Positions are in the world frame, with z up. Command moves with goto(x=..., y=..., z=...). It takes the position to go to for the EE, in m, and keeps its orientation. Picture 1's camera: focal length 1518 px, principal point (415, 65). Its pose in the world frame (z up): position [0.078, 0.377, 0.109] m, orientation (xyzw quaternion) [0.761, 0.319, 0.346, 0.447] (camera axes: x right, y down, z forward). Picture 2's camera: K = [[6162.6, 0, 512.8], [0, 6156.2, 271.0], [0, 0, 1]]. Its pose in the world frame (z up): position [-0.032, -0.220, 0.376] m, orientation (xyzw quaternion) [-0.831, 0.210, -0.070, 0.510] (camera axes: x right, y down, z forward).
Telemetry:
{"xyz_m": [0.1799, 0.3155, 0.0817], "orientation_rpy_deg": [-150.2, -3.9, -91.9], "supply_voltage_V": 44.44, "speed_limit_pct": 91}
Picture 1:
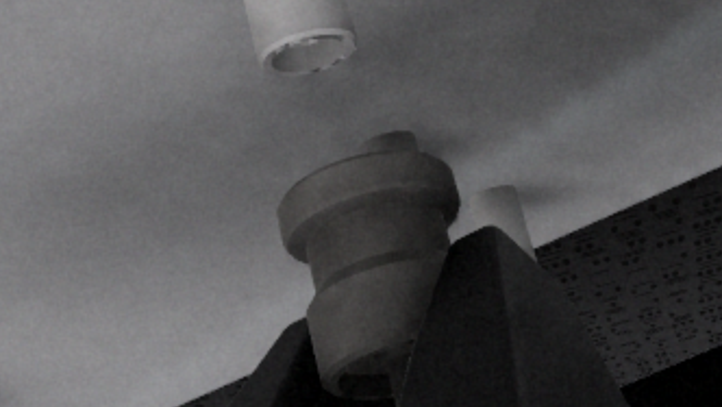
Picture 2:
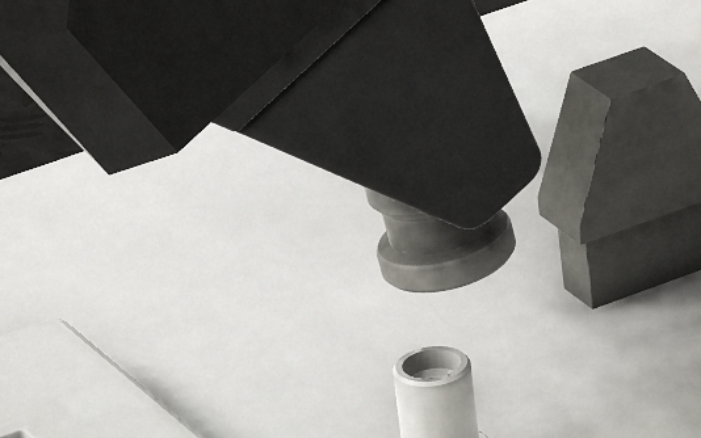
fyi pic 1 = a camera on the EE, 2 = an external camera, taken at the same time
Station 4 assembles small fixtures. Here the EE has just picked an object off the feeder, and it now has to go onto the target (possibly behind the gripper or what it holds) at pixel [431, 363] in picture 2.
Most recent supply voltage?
44.44 V

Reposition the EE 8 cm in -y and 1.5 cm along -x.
goto(x=0.1649, y=0.2355, z=0.0817)

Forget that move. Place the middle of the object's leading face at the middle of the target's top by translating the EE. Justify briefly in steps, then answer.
Now at [0.1799, 0.3155, 0.0817]
Move by [-0.0034, 0.0001, -0.0114]
x: 0.1799 - 0.0034 = 0.1765
y: 0.3155 + 0.0001 = 0.3156
z: 0.0817 - 0.0114 = 0.0703
So: goto(x=0.1765, y=0.3156, z=0.0703)
